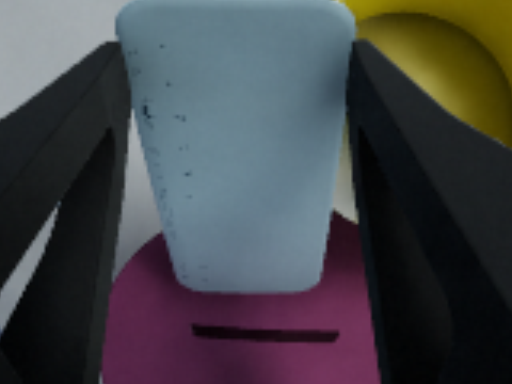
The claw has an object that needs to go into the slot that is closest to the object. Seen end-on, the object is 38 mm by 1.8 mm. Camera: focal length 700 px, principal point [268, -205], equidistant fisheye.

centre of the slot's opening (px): [264, 335]
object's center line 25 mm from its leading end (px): [246, 258]
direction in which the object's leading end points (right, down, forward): [0.00, 0.88, 0.48]

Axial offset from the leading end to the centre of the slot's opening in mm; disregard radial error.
Can't tell exactly from this far: probably 0 to 20 mm. A closer look would help.
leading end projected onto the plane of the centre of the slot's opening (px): [249, 292]
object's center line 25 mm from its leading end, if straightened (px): [244, 258]

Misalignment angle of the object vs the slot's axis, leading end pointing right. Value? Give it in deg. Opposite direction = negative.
-1

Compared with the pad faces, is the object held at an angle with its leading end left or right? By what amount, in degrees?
0°

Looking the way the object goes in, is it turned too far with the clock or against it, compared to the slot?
Against it

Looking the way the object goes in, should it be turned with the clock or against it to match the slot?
With it

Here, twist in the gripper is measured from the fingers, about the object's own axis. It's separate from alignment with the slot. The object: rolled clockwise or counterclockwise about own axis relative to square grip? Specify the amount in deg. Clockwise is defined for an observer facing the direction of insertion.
1° clockwise

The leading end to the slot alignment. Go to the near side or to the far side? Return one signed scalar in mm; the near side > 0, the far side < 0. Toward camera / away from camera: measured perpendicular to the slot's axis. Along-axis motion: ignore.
13.6

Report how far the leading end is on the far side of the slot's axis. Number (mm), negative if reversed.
13.6
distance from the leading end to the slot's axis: 13.9 mm
